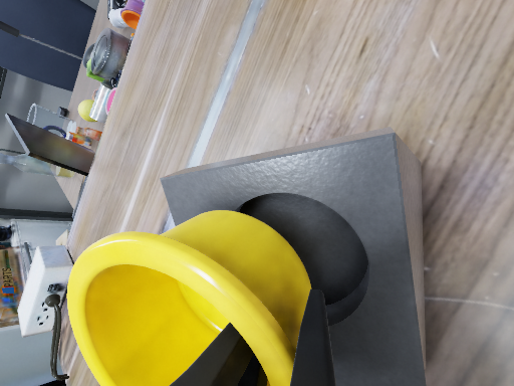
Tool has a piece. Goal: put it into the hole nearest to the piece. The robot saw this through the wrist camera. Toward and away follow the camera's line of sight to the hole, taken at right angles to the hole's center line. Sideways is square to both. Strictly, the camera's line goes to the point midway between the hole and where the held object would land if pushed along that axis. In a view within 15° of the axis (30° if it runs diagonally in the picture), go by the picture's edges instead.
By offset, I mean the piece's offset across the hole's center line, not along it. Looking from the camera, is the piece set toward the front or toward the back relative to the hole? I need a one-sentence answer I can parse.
It is set toward the back.
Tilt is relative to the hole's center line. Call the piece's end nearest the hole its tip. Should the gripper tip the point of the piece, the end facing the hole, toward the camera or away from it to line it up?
Away from it
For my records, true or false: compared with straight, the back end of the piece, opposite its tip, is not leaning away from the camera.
False
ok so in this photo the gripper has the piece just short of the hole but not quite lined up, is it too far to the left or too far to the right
too far to the left
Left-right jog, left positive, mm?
-15.6 mm
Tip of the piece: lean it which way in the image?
Left
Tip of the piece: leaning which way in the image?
Right
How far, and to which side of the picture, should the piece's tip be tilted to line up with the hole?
3° to the left
